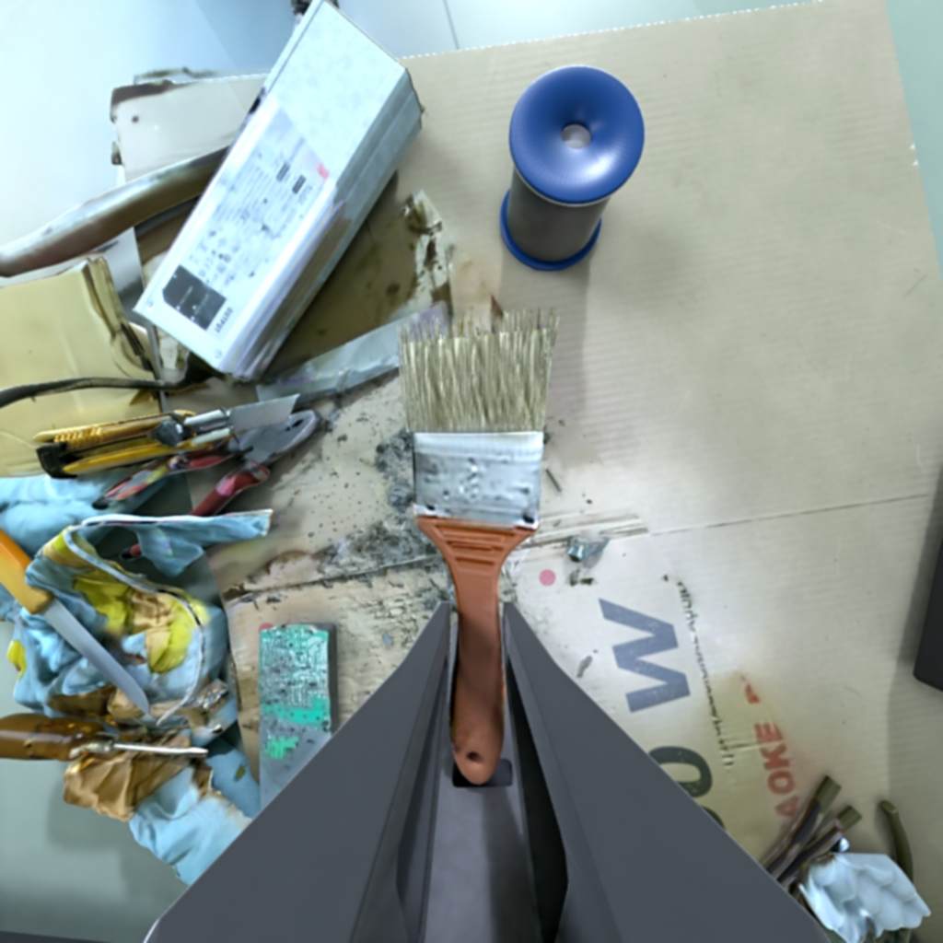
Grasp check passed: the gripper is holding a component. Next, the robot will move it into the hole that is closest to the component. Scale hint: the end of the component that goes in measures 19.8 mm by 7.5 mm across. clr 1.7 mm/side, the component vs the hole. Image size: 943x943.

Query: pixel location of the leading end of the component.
[477, 774]

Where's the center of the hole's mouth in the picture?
[482, 772]

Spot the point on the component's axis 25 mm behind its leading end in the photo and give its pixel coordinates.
[476, 717]

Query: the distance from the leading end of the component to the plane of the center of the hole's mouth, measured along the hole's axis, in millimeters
4

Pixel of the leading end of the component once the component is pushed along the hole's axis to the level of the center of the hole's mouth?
[477, 786]

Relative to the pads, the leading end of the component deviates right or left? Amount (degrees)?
0°

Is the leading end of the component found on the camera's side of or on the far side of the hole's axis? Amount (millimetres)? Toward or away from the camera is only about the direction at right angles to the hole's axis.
5 mm to the camera's side

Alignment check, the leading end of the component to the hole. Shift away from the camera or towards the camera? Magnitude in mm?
5 mm away

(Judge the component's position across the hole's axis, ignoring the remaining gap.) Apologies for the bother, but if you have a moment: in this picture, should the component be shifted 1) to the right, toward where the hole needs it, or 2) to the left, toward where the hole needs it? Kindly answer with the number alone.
1

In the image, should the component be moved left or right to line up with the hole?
Right

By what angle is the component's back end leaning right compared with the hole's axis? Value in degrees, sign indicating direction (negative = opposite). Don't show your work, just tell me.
1

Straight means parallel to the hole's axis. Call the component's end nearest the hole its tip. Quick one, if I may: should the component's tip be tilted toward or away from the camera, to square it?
Toward

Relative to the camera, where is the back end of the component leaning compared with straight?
Toward the camera

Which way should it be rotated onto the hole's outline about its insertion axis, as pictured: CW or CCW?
CCW

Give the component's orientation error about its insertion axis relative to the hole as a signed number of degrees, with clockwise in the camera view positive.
13°

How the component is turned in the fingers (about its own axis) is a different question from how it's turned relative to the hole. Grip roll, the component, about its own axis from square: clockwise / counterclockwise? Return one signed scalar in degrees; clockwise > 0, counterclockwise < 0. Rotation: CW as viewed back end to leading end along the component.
12

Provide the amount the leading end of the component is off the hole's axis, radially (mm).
6
